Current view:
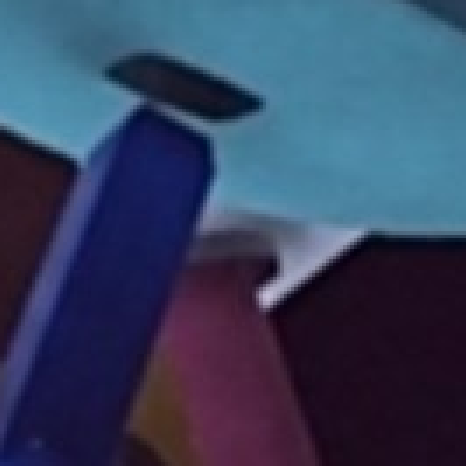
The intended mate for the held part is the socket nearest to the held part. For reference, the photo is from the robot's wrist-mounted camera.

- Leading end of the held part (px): (162, 130)
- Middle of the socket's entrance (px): (182, 88)
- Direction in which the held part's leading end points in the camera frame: [0.37, -0.78, 0.51]
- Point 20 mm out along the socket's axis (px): (108, 338)
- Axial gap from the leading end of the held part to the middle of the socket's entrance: 3.2 mm
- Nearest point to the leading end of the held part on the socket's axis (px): (171, 126)
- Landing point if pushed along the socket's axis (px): (173, 93)
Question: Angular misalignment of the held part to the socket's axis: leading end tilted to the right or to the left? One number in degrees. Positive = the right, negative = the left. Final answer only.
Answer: +3
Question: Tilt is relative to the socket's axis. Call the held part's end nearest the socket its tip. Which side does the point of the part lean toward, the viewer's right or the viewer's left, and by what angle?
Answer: The viewer's right, 3°
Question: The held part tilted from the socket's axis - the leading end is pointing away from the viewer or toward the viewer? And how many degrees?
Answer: 11° away
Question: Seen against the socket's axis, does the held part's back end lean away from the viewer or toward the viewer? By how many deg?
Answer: 11° toward
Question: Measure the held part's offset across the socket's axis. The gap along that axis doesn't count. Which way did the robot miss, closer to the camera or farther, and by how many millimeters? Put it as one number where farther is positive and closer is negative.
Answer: +1.8 mm
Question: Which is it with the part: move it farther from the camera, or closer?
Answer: Move it closer to the camera, 1.8 mm.
